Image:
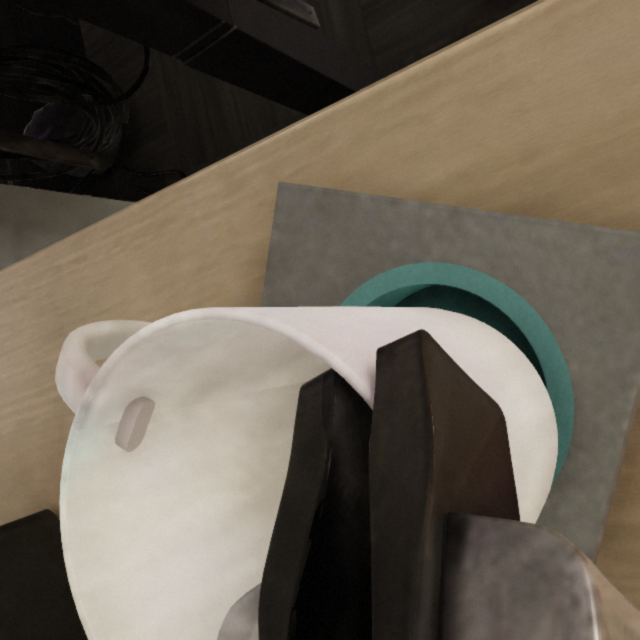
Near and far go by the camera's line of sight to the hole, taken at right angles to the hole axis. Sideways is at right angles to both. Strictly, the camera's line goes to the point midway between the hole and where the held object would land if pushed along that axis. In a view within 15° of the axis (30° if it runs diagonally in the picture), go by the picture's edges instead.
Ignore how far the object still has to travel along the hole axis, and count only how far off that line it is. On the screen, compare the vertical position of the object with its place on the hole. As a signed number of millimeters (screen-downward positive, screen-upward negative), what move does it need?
-7 mm
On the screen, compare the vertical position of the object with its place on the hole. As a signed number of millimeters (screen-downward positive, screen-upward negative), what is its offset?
+7 mm
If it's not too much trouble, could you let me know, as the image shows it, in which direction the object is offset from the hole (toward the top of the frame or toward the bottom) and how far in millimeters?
Toward the bottom of the frame, 7 mm
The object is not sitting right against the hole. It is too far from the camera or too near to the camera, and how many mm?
Too near to the camera, by 4 mm.
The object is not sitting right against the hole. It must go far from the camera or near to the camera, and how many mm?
Far from the camera, by 4 mm.
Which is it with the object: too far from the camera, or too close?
Too close to the camera, 4 mm.
